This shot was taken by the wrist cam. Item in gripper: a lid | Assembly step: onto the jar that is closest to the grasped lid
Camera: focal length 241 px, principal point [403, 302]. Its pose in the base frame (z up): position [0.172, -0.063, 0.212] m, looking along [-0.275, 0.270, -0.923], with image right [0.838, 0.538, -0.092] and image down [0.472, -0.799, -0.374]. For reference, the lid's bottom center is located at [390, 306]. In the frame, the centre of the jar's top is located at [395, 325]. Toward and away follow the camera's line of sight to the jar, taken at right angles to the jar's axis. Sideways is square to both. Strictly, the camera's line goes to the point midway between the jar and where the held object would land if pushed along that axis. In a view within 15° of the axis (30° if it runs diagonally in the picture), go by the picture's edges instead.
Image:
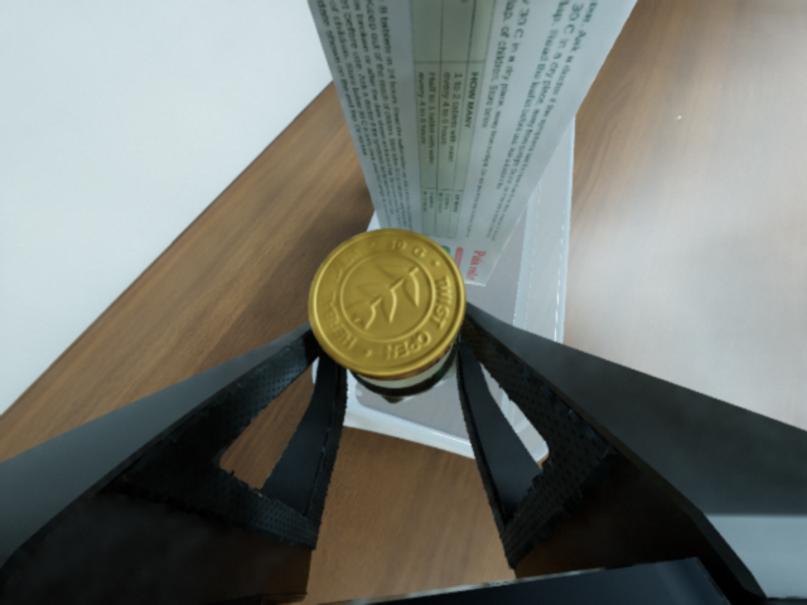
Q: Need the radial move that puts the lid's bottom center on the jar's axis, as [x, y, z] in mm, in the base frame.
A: [2.9, -2.8, 0.0]
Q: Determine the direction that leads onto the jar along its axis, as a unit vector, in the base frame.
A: [0.00, 0.00, -1.00]
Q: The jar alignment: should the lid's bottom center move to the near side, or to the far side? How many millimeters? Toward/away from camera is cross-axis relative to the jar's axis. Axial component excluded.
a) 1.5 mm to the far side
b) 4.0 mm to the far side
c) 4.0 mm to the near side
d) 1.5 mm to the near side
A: c
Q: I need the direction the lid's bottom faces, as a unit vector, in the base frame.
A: [-0.05, 0.02, -1.00]
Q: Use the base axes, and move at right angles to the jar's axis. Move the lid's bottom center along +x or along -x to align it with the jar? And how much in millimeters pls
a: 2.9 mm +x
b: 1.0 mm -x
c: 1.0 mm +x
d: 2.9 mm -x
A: a
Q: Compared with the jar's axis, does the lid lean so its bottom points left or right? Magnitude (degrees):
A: 1° left
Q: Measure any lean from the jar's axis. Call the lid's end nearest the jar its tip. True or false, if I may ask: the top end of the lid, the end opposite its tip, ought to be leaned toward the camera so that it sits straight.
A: False
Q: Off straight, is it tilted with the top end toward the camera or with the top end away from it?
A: Top toward
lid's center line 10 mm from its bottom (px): [385, 293]
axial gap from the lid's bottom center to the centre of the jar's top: 5.0 mm
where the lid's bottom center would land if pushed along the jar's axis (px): [392, 312]
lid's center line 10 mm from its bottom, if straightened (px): [384, 292]
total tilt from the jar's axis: 3°
